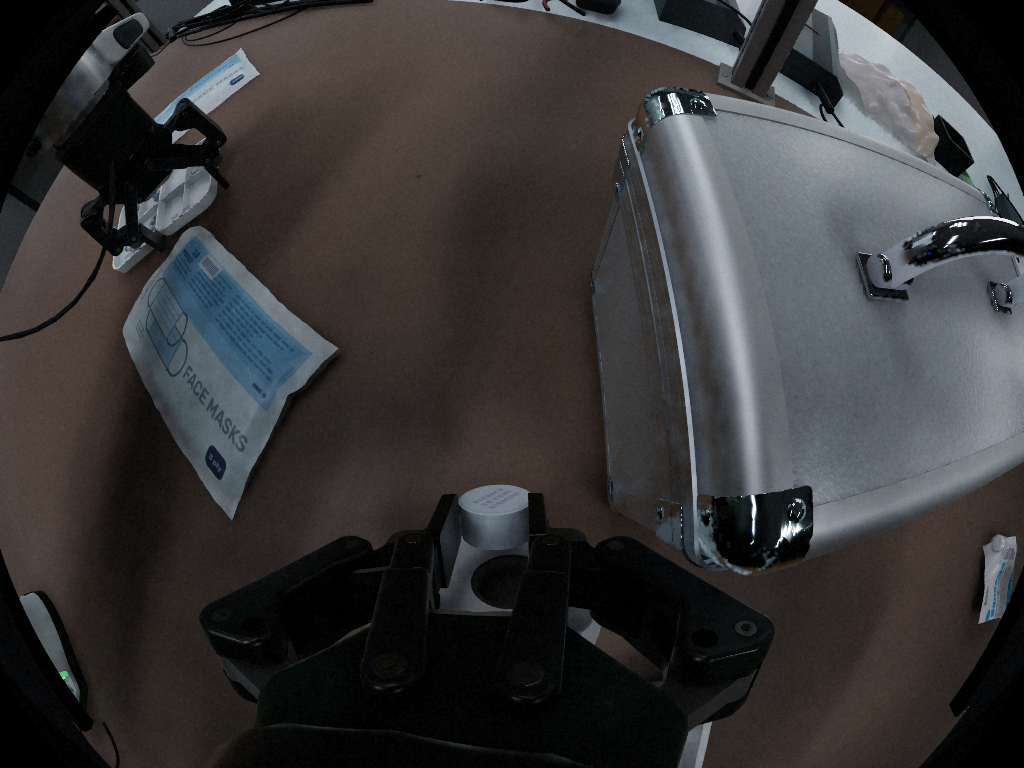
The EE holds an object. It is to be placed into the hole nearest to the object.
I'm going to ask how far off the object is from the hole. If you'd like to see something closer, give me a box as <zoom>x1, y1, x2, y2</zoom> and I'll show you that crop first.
<zoom>380, 470, 570, 660</zoom>
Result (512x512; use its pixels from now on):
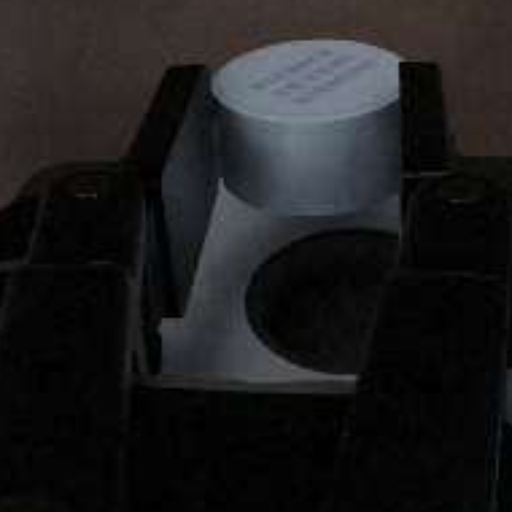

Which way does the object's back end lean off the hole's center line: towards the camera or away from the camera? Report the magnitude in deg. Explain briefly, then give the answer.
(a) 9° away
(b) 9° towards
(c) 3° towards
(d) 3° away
Leading end at x=318, y=166
10 mm back along its center line: x=314, y=109
If it were straight, that would be at x=314, y=114
The difference has a component of 6.1 px away from the camera
At about 3.77 px/mm, that's 6.1 / 3.77 = 1.6 mm
Its back end leans asin(1.6 / 10) = 9° that way, so its leading end points towards the camera
Final answer: a

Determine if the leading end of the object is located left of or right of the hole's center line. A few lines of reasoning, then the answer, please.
Leading end at x=318, y=166, hole at x=352, y=296
Gap along the axis ≈ 29.5 mm
Pushed straight in, it lands at x=327, y=300
Its miss has a component of 25.3 px left
Scale that way ≈ 5.96 px/mm
Offset = 25.3 / 5.96 = 4.2 mm
Final answer: left

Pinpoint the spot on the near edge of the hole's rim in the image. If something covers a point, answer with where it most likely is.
x=358, y=366

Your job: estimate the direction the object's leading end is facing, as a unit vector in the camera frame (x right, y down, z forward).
[0.05, 0.99, 0.13]

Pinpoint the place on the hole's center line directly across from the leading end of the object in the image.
x=345, y=162
